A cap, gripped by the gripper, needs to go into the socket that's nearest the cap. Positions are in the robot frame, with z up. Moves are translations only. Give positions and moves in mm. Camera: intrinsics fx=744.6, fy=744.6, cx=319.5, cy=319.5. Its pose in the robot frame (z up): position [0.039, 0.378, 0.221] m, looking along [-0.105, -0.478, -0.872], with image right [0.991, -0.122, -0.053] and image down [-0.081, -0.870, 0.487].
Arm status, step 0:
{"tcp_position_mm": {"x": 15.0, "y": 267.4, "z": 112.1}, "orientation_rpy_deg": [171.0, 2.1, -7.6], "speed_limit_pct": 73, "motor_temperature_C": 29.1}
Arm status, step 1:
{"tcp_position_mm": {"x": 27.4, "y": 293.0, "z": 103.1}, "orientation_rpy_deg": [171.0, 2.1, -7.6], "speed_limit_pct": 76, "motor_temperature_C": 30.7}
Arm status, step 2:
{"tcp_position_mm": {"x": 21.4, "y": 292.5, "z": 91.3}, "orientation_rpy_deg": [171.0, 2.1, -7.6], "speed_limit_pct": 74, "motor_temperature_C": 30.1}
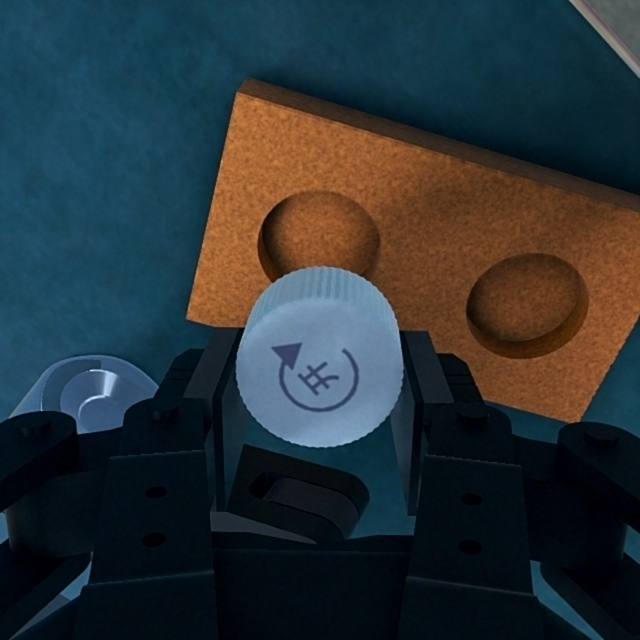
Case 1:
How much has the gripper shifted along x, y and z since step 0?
{"x": 6.4, "y": 25.1, "z": -20.8}
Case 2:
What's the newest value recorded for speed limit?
74%
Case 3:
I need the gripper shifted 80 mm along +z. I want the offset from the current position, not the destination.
{"x": 0.0, "y": 0.0, "z": 80.0}
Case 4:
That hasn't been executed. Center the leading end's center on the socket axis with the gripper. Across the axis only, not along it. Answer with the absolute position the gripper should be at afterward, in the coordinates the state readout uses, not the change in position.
{"x": 16.0, "y": 283.9, "z": 91.3}
